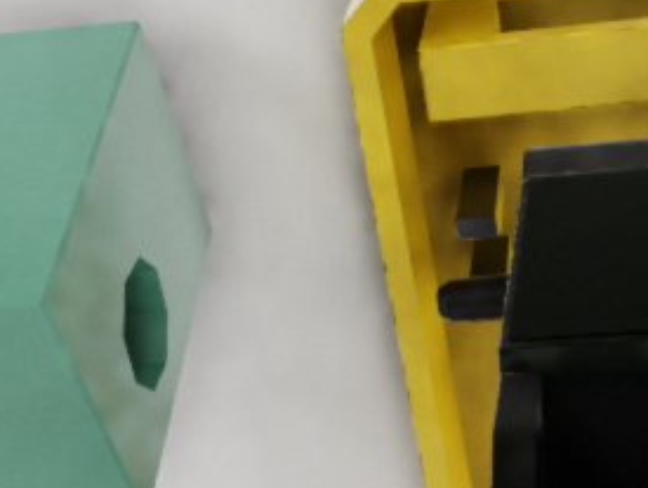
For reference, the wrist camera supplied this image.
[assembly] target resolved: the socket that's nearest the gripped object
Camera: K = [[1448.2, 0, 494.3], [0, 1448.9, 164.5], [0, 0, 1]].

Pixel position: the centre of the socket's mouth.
x=146, y=324
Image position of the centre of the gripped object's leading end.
x=438, y=302
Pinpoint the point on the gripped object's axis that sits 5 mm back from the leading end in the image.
x=474, y=298
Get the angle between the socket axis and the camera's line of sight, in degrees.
71
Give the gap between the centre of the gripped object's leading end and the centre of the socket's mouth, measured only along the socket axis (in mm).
41
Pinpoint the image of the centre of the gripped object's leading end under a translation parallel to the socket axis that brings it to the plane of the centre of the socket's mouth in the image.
x=152, y=325
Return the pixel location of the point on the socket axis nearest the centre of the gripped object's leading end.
x=436, y=300
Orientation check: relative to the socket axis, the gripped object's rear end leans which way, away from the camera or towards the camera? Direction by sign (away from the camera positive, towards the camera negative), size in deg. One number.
0
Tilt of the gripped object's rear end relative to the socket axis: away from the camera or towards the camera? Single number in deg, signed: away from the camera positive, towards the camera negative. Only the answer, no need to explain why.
0
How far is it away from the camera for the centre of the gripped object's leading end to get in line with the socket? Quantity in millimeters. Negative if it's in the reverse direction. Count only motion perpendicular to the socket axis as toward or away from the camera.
-2
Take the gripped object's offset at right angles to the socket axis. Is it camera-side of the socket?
No.
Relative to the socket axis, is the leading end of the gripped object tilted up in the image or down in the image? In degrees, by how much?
1 degree down
